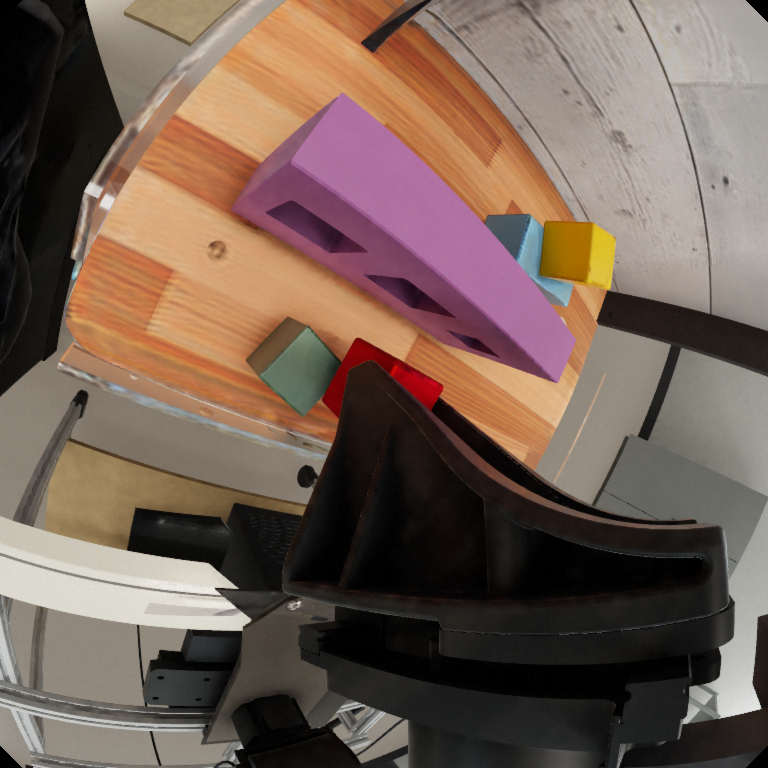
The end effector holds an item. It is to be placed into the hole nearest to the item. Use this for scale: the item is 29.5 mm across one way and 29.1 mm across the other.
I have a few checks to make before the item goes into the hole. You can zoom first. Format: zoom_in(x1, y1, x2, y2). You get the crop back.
zoom_in(300, 210, 520, 430)
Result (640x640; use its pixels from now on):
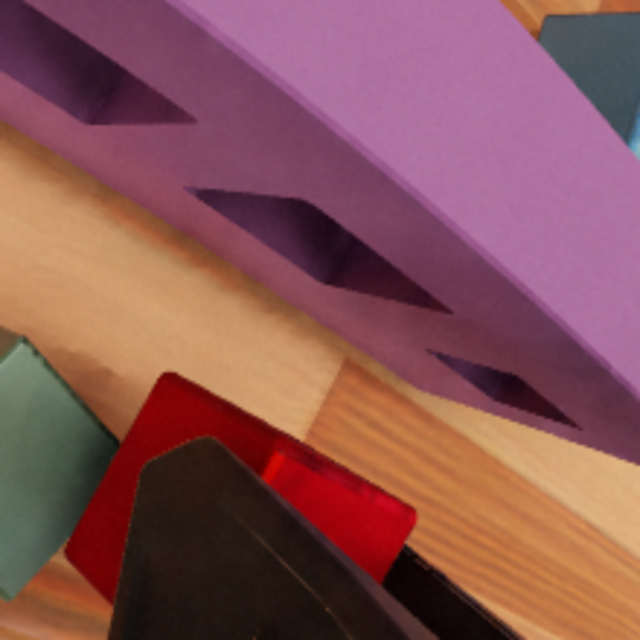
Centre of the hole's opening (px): (315, 247)
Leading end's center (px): (293, 438)
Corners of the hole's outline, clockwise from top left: (178, 185), (307, 199), (458, 316), (322, 284)
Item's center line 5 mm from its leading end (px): (274, 470)
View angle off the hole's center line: 77°
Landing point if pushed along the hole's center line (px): (378, 269)
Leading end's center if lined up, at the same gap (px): (232, 409)
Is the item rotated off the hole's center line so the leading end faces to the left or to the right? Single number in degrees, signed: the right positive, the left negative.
2
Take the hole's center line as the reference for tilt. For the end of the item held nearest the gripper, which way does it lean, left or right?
left
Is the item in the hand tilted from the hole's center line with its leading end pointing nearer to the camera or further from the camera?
Nearer
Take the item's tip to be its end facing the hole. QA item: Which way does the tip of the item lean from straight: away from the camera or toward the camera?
The tip leans 4° toward the camera.
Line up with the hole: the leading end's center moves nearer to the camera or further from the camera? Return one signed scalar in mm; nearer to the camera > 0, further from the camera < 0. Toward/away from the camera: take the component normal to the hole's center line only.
-6.0
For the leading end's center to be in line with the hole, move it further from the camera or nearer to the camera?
Further
